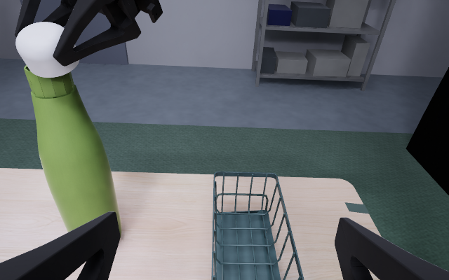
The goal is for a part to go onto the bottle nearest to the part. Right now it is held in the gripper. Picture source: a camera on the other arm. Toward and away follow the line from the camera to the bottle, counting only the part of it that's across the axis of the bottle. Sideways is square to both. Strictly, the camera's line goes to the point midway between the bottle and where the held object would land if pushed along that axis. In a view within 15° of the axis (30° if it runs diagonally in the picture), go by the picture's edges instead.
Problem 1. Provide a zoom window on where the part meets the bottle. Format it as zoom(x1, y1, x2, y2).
zoom(0, 0, 130, 130)
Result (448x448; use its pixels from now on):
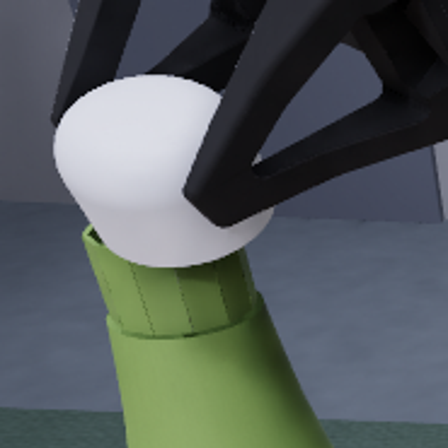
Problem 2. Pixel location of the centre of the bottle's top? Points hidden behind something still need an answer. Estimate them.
x=161, y=225
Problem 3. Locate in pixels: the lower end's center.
x=188, y=209
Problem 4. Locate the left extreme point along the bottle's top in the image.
x=81, y=235
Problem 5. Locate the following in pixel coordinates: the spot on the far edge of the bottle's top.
x=155, y=205
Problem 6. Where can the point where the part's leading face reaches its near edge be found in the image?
x=211, y=260
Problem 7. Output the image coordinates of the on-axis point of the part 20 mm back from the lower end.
x=154, y=146
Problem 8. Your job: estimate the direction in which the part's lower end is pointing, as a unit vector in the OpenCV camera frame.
[-0.07, 0.55, 0.83]
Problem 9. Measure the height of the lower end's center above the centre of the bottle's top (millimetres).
8 mm
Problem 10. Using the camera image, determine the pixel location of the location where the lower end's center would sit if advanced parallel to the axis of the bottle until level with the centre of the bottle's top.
x=197, y=239
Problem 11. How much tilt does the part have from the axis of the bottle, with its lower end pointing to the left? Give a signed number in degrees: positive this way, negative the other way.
-10
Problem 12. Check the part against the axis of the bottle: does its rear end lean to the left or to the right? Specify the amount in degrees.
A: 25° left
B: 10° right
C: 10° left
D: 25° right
C
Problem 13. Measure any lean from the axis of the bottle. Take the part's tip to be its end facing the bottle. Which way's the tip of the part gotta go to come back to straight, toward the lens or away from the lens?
Toward
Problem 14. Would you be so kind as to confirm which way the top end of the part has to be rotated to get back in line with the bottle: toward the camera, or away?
Away
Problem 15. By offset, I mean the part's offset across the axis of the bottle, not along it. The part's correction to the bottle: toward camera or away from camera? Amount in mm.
Away from camera, 15 mm.
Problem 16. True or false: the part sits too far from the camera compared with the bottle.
False
